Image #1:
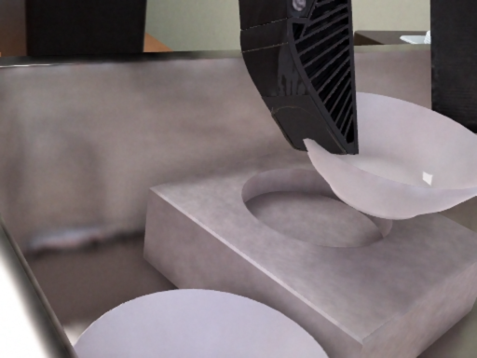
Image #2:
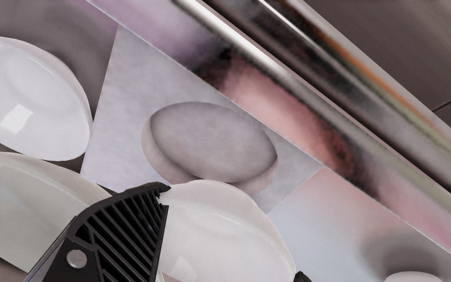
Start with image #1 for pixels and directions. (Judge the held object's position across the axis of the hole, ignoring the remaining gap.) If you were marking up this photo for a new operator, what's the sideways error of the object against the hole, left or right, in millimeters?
Right, 20 mm
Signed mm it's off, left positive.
-20 mm
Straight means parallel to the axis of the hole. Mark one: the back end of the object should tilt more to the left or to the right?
left
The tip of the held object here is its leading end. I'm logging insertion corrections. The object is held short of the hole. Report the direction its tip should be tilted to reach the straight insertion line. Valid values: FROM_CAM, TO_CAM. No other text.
TO_CAM
